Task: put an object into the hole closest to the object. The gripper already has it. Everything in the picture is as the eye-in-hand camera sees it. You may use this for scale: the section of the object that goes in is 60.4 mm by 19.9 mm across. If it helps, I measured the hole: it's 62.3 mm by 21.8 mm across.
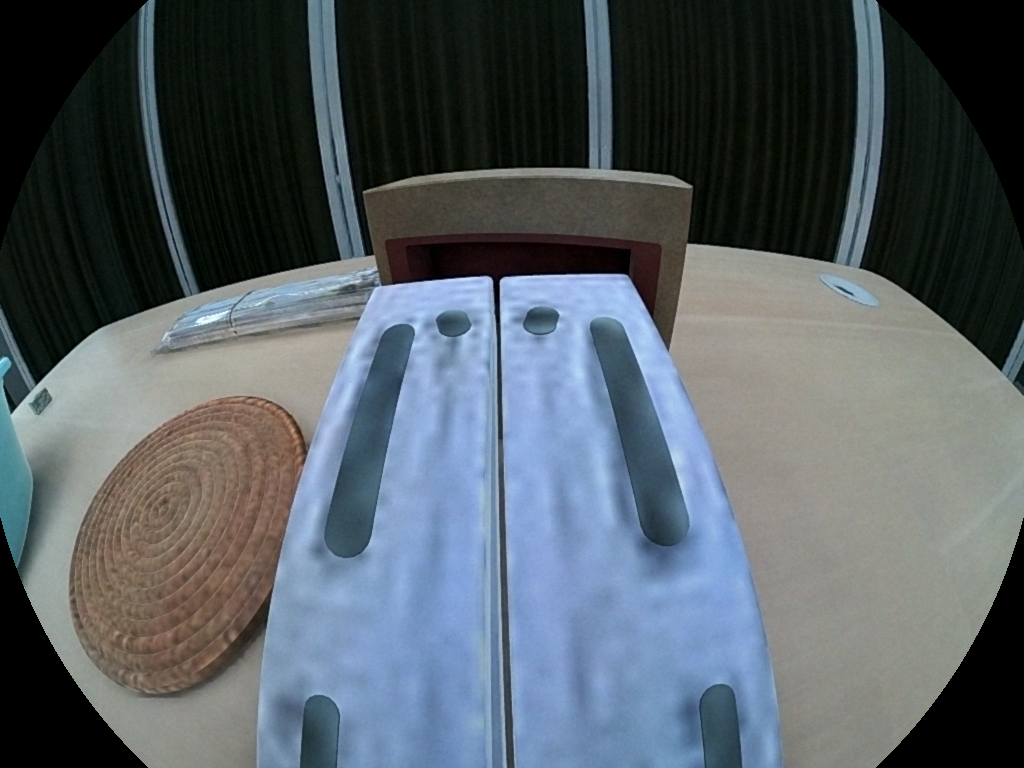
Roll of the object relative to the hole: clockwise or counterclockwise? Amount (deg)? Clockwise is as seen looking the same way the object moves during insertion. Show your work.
Across its leading end, its midline runs from [385, 316] to [622, 306]
Matched to the hole, that would run from [386, 320] to [622, 301]
So it's rolled about 3° clockwise
Answer: Clockwise, 3°
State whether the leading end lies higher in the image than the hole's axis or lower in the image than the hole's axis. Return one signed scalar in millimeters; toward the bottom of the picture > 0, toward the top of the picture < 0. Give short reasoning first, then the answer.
Leading end at [503, 308], hole at [513, 280]
Gap along the axis ≈ 11.2 mm
Pushed straight in, it lands at [514, 291]
Its miss has a component of 10.4 px toward the bottom of the picture
Scale that way ≈ 3.4 px/mm
Offset = 10.4 / 3.4 = 3.1 mm
Answer: 3.1
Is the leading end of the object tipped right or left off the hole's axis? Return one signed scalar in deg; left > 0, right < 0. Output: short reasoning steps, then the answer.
Leading end at [503, 308]
50 mm back along its center line: [509, 501]
If it were straight, that would be at [410, 464]
The difference has a component of 90.7 px right
At about 6.59 px/mm, that's 90.7 / 6.59 = 13.8 mm
Its back end leans asin(13.8 / 50) = 16° that way, so its leading end points left
Answer: 16
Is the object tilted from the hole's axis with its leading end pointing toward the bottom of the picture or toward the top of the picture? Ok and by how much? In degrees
Up, 8°
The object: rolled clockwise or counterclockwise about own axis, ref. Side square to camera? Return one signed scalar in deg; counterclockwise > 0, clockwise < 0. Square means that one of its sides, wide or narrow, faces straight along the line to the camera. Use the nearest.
1
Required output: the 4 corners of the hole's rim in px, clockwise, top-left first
[404, 244], [635, 248], [627, 326], [416, 311]
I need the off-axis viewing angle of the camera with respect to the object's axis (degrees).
35°
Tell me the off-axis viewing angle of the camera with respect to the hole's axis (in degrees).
26°
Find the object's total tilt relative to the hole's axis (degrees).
18°
